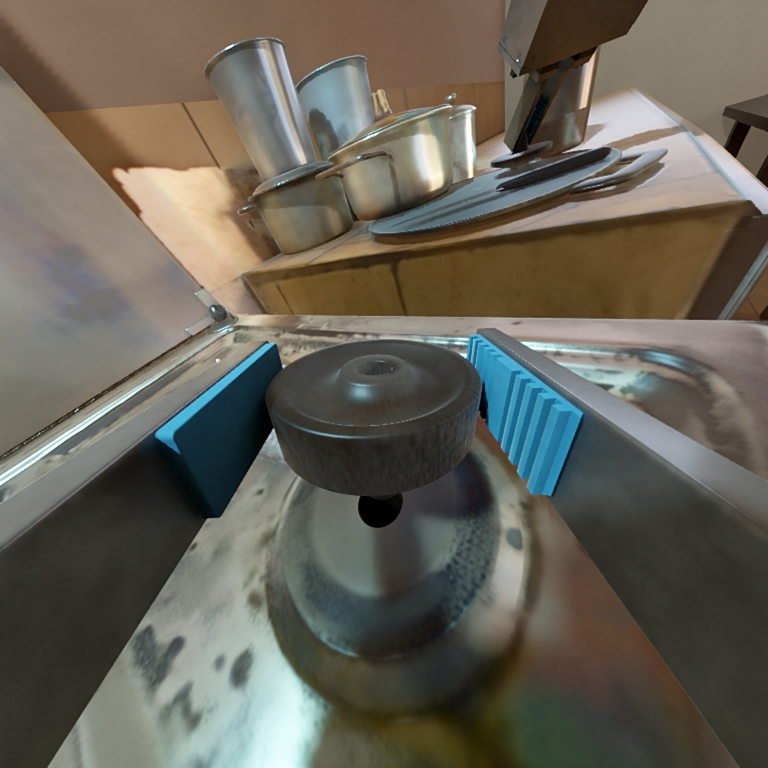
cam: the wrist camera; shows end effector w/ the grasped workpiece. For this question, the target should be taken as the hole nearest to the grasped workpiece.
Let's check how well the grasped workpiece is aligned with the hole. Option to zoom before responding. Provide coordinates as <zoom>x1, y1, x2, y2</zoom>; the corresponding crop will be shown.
<zoom>250, 350, 470, 570</zoom>
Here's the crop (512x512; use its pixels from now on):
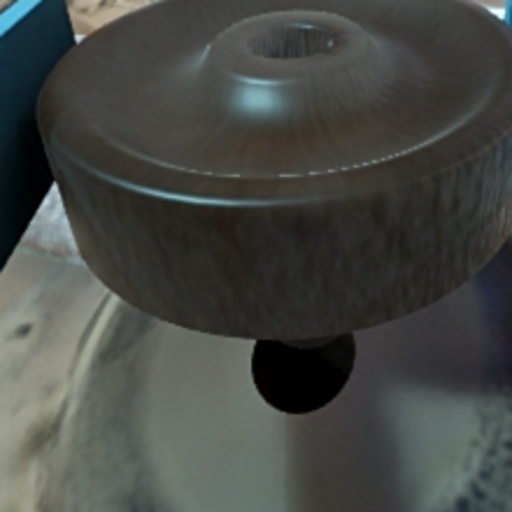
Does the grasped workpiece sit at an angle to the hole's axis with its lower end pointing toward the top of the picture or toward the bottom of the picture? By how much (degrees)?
13.3° down
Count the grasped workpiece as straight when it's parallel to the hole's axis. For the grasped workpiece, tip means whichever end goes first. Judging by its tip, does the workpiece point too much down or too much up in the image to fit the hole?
down
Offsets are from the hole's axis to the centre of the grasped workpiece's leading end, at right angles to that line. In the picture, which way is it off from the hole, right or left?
right
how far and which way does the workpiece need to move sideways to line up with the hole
5.5 mm left
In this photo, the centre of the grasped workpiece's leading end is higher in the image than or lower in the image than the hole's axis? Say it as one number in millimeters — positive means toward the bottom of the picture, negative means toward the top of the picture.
-0.3
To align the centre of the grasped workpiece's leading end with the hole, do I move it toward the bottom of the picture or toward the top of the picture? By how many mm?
0.3 mm down
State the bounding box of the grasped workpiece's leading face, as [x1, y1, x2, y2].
[266, 282, 350, 352]
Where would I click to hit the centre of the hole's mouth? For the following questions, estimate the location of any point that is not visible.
[302, 353]
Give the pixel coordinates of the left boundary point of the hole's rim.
[251, 360]
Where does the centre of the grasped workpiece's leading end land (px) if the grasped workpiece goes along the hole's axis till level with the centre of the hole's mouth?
[329, 349]
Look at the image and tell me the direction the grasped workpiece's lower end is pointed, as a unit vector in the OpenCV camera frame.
[0.05, 0.88, 0.47]
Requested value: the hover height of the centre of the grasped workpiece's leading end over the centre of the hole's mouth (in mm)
14.3
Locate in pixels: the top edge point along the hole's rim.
[303, 301]
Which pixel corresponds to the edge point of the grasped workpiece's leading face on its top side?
[308, 282]
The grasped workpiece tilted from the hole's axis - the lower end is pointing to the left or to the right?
left
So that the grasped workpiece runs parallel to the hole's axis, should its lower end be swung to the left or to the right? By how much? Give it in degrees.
13.3° right
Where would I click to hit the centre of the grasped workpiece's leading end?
[308, 315]
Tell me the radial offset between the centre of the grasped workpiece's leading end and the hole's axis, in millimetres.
5.5
